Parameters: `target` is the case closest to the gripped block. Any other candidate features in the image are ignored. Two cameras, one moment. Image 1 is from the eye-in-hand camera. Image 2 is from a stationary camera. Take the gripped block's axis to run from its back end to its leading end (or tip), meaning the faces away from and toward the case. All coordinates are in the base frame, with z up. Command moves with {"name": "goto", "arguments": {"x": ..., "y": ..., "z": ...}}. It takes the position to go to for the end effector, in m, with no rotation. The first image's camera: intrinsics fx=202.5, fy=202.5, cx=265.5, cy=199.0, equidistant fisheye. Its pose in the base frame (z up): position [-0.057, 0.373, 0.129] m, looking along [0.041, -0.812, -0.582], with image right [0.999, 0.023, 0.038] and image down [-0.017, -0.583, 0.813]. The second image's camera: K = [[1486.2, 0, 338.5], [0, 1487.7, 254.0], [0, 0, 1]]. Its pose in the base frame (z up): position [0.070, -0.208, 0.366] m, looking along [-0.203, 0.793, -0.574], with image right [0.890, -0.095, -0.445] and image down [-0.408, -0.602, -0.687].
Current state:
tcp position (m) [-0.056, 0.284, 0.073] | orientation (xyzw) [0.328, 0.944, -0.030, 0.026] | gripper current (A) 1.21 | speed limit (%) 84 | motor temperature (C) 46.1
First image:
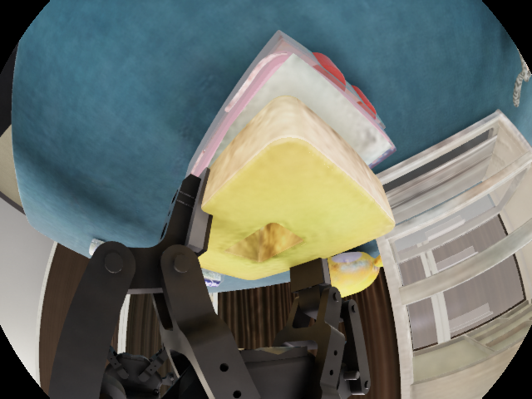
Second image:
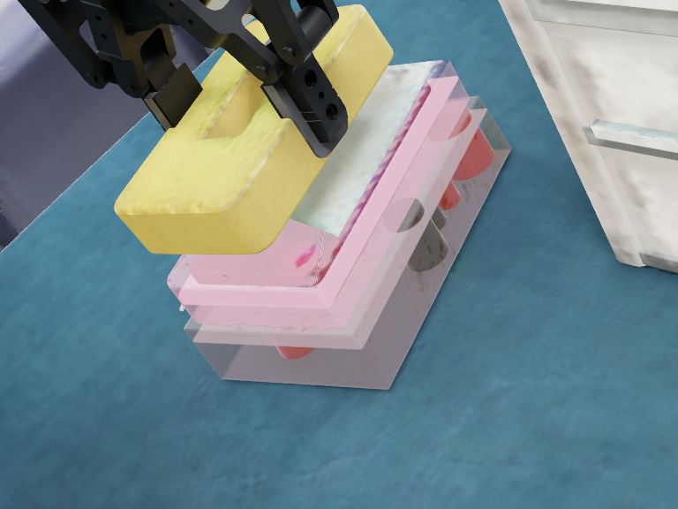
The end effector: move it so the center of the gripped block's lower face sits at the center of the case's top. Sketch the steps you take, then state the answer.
Now at [-0.056, 0.284, 0.073]
Move by [0.007, -0.001, -0.014]
x: -0.056 + 0.007 = -0.049
y: 0.284 - 0.001 = 0.283
z: 0.073 - 0.014 = 0.059
=> {"name": "goto", "arguments": {"x": -0.049, "y": 0.283, "z": 0.059}}
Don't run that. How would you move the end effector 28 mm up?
{"name": "goto", "arguments": {"x": -0.056, "y": 0.284, "z": 0.101}}
